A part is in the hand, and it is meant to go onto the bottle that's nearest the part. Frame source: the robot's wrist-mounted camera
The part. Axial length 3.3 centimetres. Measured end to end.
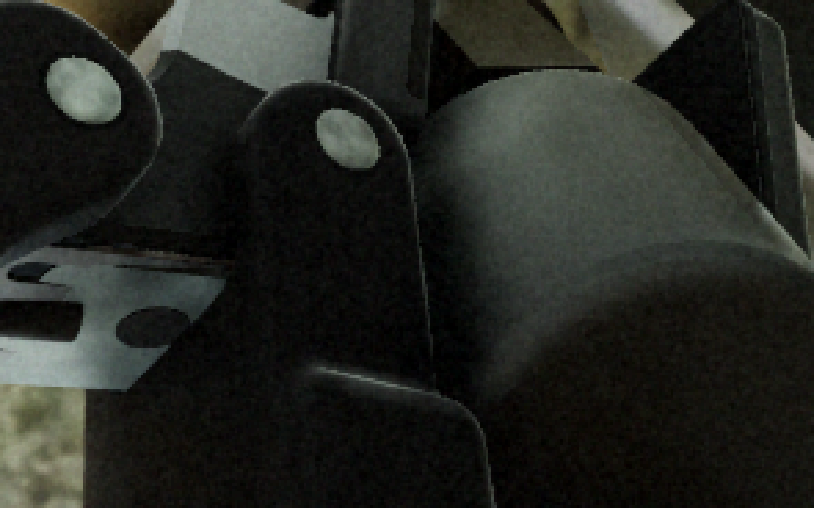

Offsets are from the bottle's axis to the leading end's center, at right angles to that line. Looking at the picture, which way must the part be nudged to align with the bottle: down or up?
Up
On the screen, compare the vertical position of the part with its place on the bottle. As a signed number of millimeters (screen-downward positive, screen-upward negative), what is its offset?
+2 mm
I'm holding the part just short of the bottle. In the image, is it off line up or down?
down
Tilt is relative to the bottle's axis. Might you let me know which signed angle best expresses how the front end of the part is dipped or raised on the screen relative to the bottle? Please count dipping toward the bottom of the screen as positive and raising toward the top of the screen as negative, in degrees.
-2°
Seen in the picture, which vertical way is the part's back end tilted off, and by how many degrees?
Down, 2°
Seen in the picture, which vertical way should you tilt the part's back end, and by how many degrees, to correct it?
Up, 2°
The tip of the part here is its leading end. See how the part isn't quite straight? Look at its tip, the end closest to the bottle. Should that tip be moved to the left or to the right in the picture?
Left
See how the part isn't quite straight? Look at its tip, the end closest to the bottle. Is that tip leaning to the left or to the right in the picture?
Right
